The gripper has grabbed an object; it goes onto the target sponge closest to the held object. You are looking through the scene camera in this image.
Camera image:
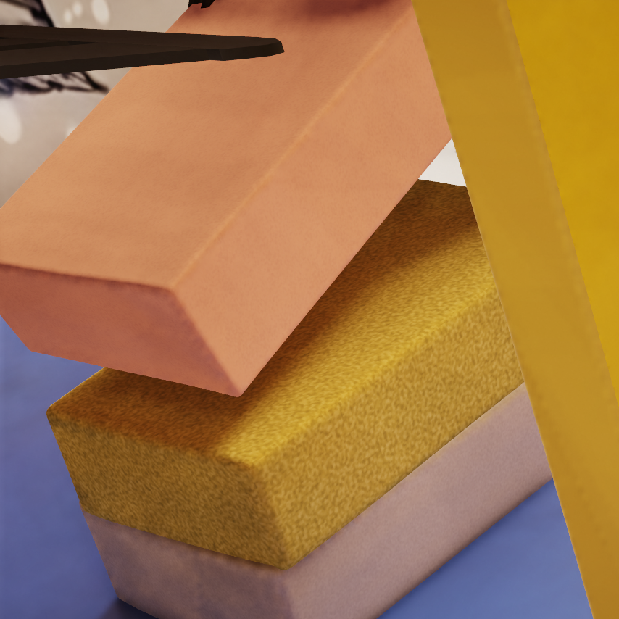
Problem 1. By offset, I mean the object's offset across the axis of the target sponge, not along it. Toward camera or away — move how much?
4 mm toward the camera.
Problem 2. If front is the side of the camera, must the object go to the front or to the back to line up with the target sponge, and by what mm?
To the front, 4 mm.
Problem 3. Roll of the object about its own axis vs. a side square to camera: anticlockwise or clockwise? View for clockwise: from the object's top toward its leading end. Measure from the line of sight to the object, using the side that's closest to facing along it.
anticlockwise
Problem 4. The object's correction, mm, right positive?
4 mm
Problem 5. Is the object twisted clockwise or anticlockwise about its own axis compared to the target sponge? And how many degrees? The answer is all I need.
0 degrees
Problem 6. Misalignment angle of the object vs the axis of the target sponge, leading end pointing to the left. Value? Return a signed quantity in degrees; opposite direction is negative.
-12
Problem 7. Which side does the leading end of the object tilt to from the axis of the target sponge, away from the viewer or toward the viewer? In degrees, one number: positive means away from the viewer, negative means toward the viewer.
9
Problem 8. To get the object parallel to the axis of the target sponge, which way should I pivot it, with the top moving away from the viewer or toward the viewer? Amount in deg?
9 degrees away
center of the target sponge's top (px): (319, 299)
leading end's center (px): (268, 213)
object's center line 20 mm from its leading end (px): (223, 141)
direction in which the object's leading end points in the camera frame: [0.44, 0.71, 0.56]
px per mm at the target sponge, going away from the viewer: 1.9
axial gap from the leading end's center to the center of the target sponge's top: 21 mm
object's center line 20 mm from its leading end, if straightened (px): (240, 127)
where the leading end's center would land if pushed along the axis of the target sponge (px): (297, 298)
